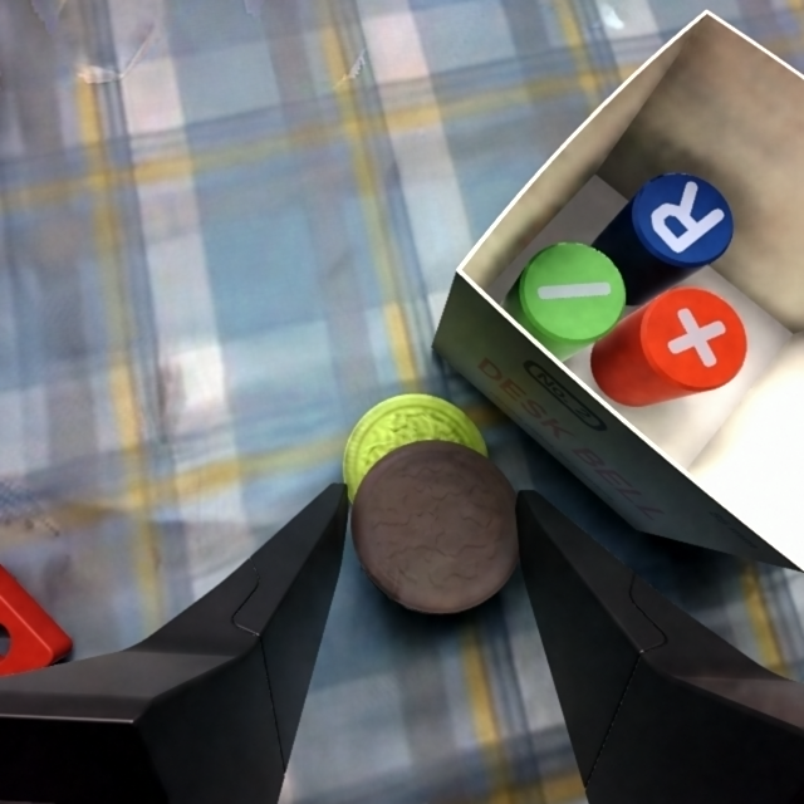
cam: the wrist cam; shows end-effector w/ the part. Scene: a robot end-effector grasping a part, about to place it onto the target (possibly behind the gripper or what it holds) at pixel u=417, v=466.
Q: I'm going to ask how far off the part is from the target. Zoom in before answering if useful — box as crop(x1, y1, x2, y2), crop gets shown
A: crop(260, 330, 650, 720)
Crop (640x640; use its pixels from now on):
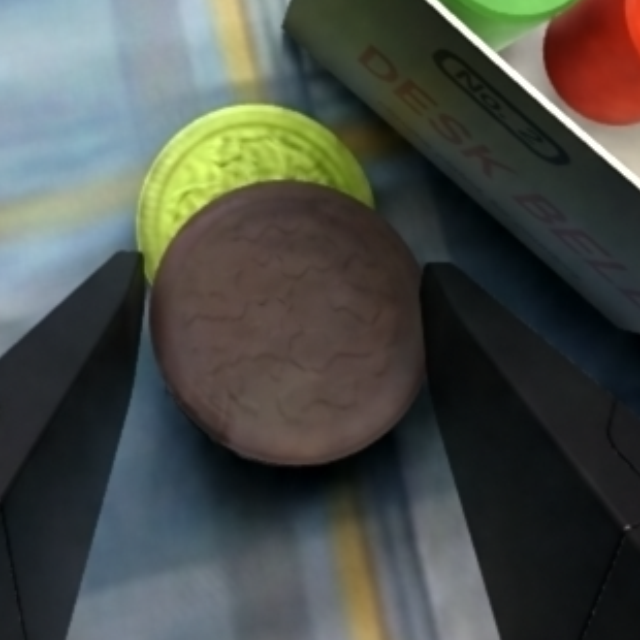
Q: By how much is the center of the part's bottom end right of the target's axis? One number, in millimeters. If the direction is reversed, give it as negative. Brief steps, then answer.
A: Leading end at (288, 317), target at (259, 224)
Gap along the axis ≈ 10.5 mm
Pushed straight on, it lands at (282, 309)
Its miss has a component of 22.3 px right
Scale that way ≈ 5.49 px/mm
Offset = 22.3 / 5.49 = 4.1 mm
So: 4.1
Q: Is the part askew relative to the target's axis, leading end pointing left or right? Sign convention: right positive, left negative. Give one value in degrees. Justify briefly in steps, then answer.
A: Leading end at (288, 317)
10 mm back along its center line: (292, 300)
If it were straight, that would be at (294, 325)
The difference has a component of 1.9 px left
At about 6.56 px/mm, that's 1.9 / 6.56 = 0.3 mm
Its back end leans asin(0.3 / 10) = 2° that way, so its leading end points right
So: 2
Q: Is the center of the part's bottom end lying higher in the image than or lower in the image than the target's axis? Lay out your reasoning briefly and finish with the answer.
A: Leading end at (288, 317), target at (259, 224)
Gap along the axis ≈ 10.5 mm
Pushed straight on, it lands at (282, 309)
Its miss has a component of 85.3 px down in the image
Scale that way ≈ 5.61 px/mm
Offset = 85.3 / 5.61 = 15.2 mm
So: lower
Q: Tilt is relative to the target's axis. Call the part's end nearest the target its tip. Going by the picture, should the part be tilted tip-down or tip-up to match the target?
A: tip-up
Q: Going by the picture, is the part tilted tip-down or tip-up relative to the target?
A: tip-down
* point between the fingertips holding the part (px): (275, 283)
